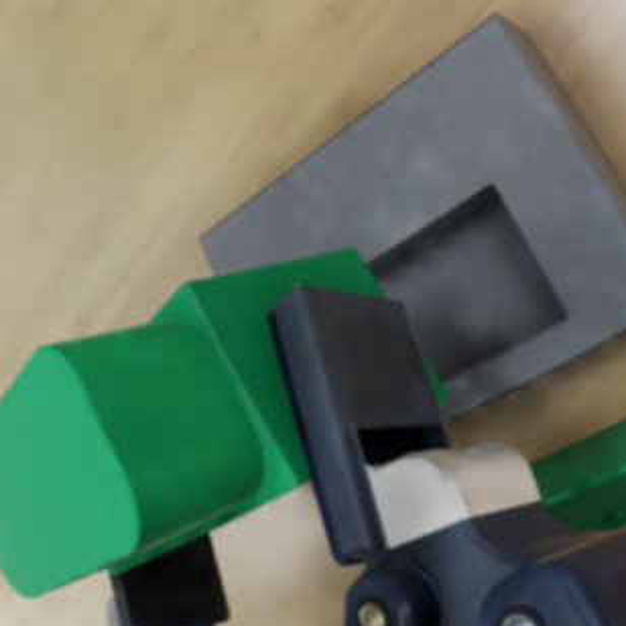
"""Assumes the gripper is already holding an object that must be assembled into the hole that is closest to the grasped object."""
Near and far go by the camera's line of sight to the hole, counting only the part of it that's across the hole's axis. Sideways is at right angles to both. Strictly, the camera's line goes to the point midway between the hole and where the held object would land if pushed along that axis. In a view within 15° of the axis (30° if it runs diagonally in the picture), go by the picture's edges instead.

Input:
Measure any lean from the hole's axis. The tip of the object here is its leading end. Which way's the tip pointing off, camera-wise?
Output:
Toward the camera.
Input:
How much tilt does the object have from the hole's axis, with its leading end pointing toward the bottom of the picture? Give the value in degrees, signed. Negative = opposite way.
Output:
-1
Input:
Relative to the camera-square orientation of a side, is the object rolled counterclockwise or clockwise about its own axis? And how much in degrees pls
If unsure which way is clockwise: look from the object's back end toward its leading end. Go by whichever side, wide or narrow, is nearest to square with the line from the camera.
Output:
9° counterclockwise
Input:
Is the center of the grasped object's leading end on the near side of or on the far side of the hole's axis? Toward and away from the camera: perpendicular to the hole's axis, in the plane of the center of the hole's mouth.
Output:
far side
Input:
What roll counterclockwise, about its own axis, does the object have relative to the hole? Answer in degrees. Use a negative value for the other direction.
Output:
6
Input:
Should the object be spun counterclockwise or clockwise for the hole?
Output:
Clockwise
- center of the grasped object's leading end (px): (295, 397)
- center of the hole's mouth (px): (410, 320)
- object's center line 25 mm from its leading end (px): (198, 436)
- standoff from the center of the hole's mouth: 32 mm
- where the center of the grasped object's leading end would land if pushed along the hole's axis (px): (374, 363)
